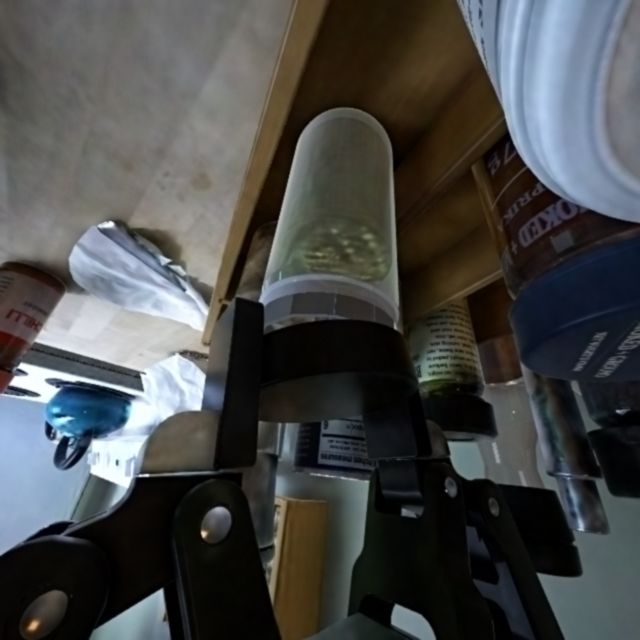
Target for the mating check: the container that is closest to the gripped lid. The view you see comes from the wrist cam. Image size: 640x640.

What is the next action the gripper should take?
Tilt the gripped lid's tail end 12° left and 2° away from the camera, pivoting on its leading end. Move the gripped lid 3.6 mm away from the camera. Then push it straight on.
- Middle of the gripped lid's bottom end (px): (322,361)
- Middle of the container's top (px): (324,348)
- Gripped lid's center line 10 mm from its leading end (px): (326,394)
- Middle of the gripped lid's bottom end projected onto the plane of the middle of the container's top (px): (324,343)
